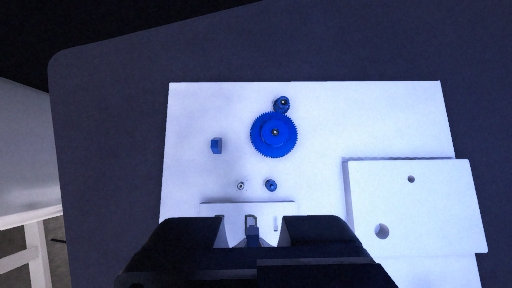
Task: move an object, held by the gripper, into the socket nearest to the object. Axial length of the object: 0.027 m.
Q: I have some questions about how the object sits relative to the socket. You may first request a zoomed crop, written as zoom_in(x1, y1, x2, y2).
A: zoom_in(190, 188, 290, 288)
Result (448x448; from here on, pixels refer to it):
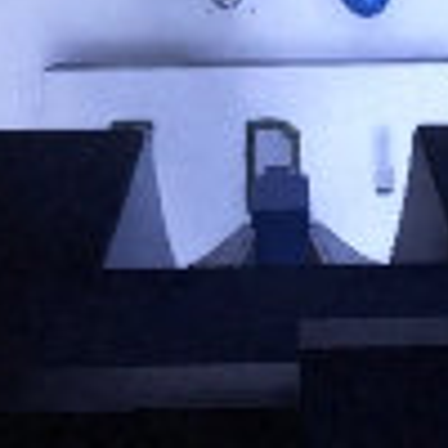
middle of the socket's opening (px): [272, 165]
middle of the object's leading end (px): [281, 202]
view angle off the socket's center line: 20 degrees
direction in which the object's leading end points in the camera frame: [-0.02, 0.13, 0.99]
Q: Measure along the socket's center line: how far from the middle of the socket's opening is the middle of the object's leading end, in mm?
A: Can't tell exactly at this size: roughly 15 to 36 mm. A closer look would help.
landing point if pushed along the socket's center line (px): [282, 172]
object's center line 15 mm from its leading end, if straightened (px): [281, 234]
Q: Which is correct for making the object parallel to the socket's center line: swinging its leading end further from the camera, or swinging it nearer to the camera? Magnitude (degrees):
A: 1 degree further
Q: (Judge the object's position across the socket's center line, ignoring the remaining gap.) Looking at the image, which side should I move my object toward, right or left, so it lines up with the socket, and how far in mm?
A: Left, 3 mm
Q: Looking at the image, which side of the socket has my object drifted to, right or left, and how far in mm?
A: Right, 3 mm
